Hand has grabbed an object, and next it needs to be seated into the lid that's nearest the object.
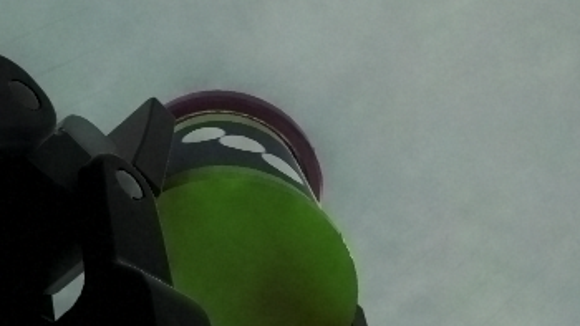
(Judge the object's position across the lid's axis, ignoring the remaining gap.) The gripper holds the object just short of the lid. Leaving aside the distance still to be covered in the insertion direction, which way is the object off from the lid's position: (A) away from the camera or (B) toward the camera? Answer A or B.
B
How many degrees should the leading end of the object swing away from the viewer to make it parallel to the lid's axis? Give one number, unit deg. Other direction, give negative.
-1
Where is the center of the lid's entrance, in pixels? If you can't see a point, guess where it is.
[223, 188]
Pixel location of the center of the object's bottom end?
[223, 180]
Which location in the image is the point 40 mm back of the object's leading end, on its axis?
[220, 271]
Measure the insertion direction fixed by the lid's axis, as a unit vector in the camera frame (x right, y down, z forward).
[0.03, -0.27, 0.96]
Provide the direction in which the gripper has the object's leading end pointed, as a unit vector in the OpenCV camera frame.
[-0.02, -0.27, 0.96]
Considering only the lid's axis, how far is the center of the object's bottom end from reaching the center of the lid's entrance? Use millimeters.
4.9 mm
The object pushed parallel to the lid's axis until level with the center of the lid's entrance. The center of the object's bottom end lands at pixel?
[224, 171]
